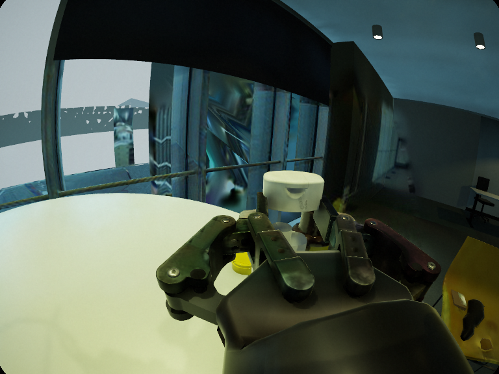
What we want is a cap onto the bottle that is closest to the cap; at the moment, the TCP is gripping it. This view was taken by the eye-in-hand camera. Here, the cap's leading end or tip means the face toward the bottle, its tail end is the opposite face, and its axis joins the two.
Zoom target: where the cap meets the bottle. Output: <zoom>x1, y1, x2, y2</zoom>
<zoom>240, 150, 340, 250</zoom>
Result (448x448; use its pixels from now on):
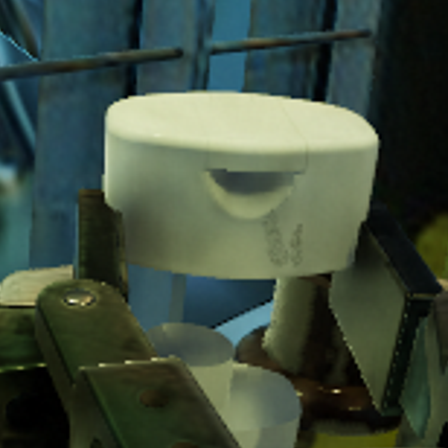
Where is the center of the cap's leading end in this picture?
[231, 241]
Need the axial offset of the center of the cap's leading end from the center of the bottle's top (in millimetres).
21 mm
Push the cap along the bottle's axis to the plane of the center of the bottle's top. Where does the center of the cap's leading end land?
[218, 347]
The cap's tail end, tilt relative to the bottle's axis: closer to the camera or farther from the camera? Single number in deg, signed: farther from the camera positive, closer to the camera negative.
-5
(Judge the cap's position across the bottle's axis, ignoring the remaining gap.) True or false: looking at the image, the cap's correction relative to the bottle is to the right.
False
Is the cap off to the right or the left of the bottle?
It's off to the right.
